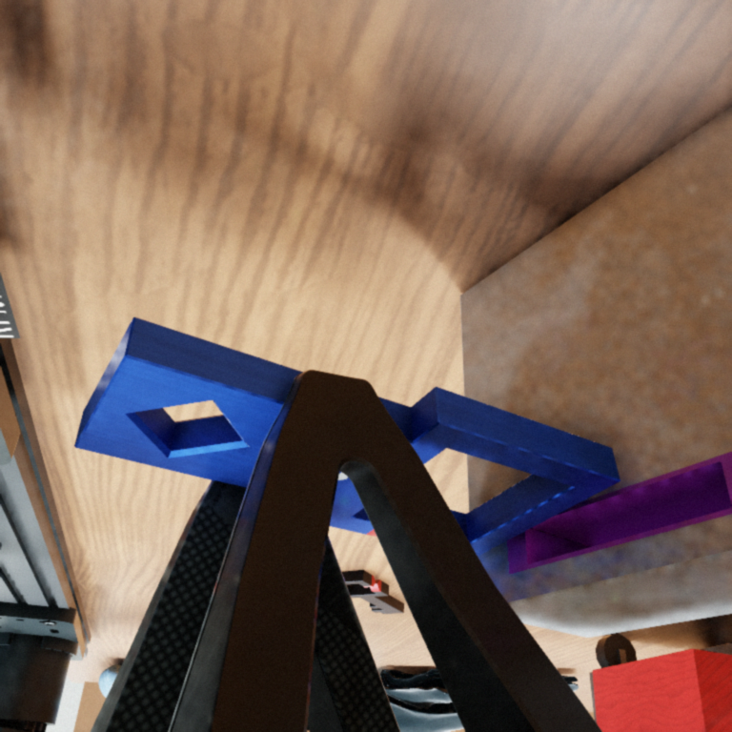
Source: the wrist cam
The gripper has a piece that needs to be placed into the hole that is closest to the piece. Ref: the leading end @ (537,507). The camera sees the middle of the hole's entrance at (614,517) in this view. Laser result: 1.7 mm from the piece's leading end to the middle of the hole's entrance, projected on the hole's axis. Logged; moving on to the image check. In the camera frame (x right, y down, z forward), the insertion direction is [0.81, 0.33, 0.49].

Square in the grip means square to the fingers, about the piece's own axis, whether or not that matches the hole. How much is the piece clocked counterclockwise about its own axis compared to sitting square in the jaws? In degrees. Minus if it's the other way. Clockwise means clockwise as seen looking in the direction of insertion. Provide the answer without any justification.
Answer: 5
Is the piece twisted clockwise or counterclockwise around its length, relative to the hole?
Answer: Counterclockwise
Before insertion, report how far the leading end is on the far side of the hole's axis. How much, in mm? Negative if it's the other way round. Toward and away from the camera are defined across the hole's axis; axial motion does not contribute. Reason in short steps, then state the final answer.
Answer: Leading end at (537,507), hole at (614,517)
Gap along the axis ≈ 1.7 mm
Pushed straight in, it lands at (542,509)
Its miss has a component of 70.7 px to the far side
Scale that way ≈ 4.14 px/mm
Offset = 70.7 / 4.14 = 17.1 mm
Answer: 17.1
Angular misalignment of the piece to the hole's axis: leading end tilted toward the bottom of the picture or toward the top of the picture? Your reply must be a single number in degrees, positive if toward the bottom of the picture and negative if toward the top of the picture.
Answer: -2
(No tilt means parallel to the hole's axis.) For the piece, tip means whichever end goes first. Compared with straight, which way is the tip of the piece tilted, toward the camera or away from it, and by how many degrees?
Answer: Toward the camera, 4°
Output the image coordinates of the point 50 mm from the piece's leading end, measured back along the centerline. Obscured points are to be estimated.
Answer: (316,446)
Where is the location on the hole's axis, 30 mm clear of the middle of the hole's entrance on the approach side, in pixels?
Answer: (494,475)
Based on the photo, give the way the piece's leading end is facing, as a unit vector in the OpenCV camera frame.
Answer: [0.85, 0.30, 0.43]
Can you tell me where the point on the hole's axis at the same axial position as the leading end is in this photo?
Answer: (608,515)
